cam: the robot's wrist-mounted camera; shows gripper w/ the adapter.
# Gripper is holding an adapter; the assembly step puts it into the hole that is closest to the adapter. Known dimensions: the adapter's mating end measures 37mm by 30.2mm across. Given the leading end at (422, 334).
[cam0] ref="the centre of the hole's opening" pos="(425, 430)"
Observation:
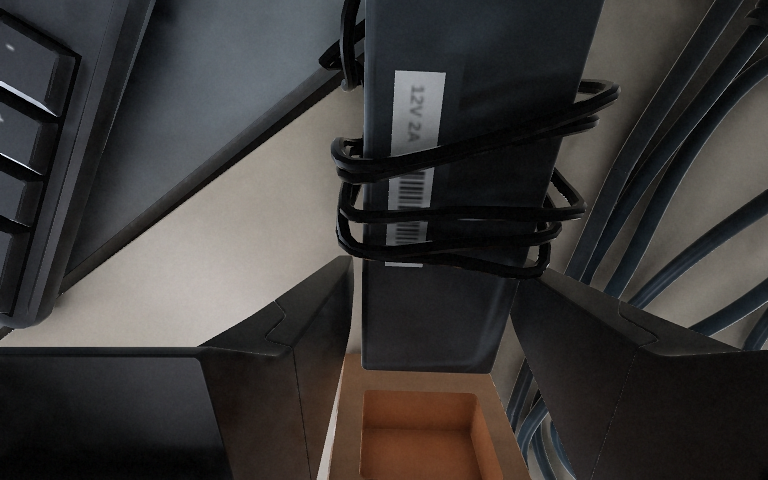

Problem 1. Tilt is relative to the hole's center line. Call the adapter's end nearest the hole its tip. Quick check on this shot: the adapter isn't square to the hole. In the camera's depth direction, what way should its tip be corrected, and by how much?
Toward the camera, 12°
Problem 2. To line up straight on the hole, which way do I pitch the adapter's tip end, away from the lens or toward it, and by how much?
Toward the lens, 12°
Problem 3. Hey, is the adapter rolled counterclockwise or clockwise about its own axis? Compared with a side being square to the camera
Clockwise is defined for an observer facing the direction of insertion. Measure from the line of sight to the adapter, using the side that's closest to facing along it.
Counterclockwise
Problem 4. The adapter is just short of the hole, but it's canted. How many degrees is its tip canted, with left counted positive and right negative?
+2°
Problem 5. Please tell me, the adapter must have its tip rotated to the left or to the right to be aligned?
To the right.
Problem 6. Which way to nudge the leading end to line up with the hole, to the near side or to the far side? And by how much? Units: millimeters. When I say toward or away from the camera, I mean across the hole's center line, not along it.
Near side, 10.5 mm
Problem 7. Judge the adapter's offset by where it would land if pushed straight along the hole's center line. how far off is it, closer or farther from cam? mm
farther, 10.5 mm
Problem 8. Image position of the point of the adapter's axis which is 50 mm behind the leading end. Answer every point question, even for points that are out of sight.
(442, 188)
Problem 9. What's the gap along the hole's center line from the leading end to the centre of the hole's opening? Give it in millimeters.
27.4 mm
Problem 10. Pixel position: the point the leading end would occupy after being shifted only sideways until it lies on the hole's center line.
(434, 357)
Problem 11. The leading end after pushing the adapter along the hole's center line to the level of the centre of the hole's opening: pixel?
(415, 402)
